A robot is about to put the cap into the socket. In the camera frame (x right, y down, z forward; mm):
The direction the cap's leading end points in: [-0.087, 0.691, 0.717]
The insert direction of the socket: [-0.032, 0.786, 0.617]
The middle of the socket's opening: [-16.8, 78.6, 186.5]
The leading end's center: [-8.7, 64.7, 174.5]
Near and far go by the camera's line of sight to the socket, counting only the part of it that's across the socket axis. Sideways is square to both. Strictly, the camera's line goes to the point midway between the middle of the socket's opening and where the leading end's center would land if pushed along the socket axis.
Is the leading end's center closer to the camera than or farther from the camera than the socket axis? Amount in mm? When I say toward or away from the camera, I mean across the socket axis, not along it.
Closer, 1 mm
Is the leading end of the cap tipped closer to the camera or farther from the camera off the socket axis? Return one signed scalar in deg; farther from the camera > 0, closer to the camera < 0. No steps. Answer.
8
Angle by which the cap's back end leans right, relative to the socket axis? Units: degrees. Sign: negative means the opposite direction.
3
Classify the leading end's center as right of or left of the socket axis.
Right
